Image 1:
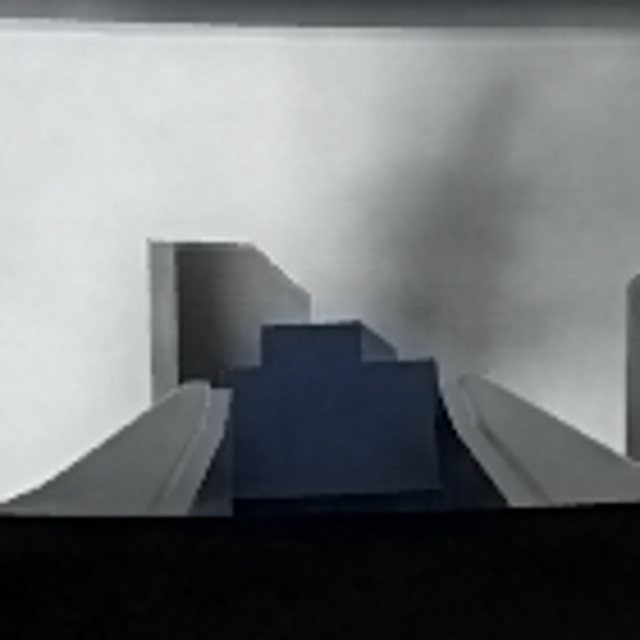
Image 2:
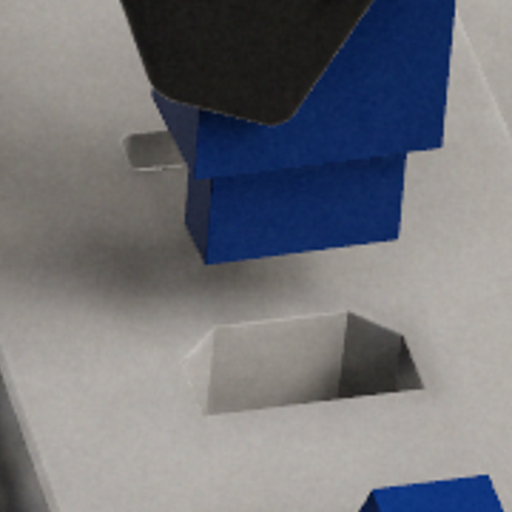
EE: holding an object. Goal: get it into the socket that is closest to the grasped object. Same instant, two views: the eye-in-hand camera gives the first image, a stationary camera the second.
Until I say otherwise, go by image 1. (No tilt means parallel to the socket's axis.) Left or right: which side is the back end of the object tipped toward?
Right
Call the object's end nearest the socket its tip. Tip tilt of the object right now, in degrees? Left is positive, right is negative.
+6°
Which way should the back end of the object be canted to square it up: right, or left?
It should be canted left.
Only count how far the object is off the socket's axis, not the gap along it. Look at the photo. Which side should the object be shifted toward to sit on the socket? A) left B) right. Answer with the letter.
A
